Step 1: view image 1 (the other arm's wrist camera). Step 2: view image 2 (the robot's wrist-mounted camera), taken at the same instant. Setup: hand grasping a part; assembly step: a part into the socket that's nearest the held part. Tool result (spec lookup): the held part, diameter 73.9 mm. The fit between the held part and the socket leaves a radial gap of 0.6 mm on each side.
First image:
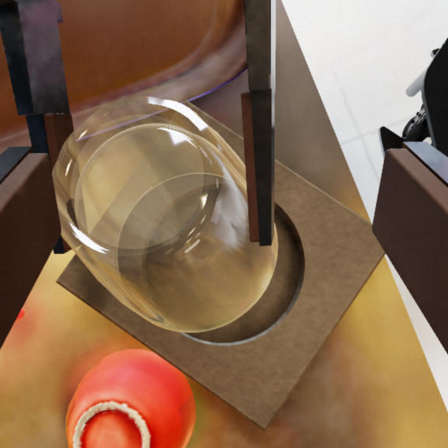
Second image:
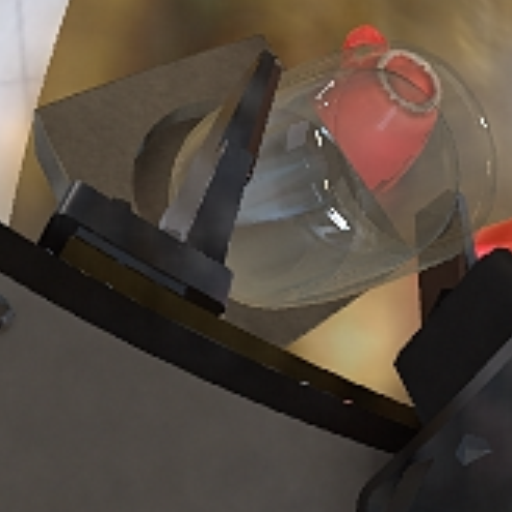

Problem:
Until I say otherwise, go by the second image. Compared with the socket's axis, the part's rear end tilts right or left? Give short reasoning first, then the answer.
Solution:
Bottom at (272, 201)
50 mm back along its center line: (351, 172)
If it were straight, that would be at (332, 130)
The difference has a component of 21.9 px right
At about 3.4 px/mm, that's 21.9 / 3.4 = 6.4 mm
Its rear end leans asin(6.4 / 50) = 7° that way, so its bottom points left
Answer: right
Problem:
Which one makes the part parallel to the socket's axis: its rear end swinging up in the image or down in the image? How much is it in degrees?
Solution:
up, 13°
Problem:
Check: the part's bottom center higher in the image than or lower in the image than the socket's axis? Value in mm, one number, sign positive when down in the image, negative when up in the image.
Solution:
9.7
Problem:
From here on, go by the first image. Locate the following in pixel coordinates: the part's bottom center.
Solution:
(193, 248)
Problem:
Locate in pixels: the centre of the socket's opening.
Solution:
(223, 263)
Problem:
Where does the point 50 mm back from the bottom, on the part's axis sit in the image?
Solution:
(161, 211)
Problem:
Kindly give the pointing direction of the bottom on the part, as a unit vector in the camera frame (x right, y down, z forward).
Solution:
[0.22, 0.25, 0.94]
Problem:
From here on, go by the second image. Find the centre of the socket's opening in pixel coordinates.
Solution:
(234, 185)
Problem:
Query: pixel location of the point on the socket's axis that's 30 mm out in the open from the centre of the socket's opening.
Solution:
(259, 147)
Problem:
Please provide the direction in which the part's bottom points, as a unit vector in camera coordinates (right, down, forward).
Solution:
[-0.54, 0.21, 0.82]
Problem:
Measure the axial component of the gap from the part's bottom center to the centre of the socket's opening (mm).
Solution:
12.6 mm
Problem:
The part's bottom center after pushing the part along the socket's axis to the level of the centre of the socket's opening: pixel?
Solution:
(260, 215)
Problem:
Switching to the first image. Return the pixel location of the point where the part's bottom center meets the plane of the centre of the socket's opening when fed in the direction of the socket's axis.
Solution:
(194, 250)
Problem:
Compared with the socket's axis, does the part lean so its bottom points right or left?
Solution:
right
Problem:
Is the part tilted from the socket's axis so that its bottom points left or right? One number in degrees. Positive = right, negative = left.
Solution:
11
